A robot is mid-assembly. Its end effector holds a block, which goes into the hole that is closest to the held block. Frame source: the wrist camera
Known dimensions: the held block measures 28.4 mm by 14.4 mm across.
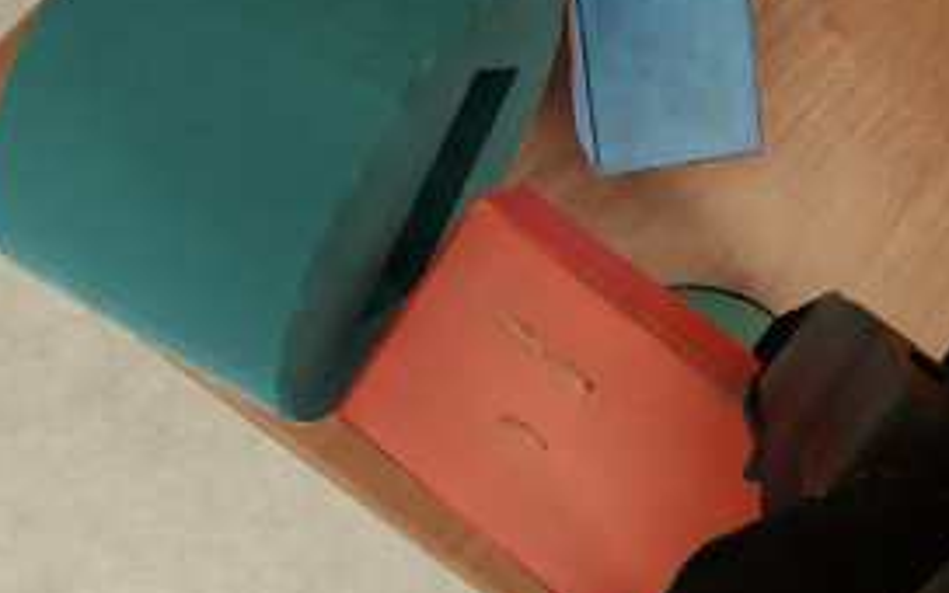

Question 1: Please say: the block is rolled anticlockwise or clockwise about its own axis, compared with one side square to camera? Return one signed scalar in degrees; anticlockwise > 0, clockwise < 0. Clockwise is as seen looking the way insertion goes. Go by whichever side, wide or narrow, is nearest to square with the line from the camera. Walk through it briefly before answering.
Across its leading end, its midline runs from [361, 398] to [501, 185]
Square to the camera, that would run from [342, 403] to [513, 189]
So it's rolled about 22° anticlockwise
So: 22
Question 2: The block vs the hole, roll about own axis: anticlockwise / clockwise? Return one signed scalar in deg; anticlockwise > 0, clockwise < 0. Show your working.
Across its leading end, its midline runs from [361, 398] to [501, 185]
Matched to the hole, that would run from [361, 397] to [501, 185]
So it's rolled about 0°
So: 0
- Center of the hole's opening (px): [442, 189]
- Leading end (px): [431, 292]
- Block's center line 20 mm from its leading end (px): [576, 406]
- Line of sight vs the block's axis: 76 degrees
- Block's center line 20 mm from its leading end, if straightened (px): [593, 379]
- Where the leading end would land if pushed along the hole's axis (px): [388, 269]
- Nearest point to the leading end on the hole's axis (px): [484, 211]
